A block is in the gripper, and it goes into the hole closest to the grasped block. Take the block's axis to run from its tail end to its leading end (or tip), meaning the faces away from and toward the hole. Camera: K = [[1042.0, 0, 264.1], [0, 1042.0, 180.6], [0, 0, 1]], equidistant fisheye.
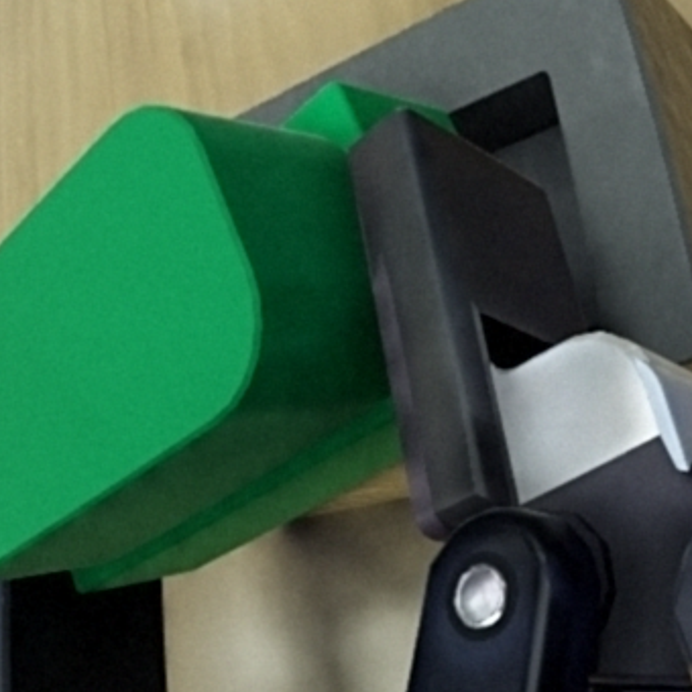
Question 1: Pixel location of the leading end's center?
(304, 366)

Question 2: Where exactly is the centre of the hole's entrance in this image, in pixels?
(354, 272)

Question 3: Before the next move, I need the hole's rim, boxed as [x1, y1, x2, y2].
[177, 67, 602, 442]

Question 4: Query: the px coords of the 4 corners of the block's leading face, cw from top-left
(118, 367), (442, 105), (572, 357), (190, 573)

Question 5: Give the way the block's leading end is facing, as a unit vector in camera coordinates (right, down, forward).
[0.68, 0.09, 0.72]

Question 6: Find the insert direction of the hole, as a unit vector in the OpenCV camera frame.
[0.67, 0.29, 0.69]

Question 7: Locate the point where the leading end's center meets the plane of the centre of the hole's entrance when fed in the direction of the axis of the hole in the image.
(354, 378)

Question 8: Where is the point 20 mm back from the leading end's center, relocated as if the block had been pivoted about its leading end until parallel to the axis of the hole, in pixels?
(183, 335)

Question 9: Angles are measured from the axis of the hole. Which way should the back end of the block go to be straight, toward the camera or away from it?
Away from the camera, by 2°.

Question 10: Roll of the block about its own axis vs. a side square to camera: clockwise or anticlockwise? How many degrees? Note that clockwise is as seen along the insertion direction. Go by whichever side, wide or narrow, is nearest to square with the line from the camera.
25 deg anticlockwise

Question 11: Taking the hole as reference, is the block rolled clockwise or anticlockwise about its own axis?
anticlockwise

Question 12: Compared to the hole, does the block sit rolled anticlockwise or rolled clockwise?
anticlockwise

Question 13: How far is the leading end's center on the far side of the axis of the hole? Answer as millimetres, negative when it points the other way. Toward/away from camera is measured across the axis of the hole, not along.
-5.3

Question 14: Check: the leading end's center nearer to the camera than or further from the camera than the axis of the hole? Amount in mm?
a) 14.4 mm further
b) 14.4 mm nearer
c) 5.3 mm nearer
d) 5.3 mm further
c

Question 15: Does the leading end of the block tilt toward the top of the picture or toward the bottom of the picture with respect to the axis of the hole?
up

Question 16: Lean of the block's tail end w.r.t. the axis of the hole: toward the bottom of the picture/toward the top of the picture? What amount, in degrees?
11 deg down
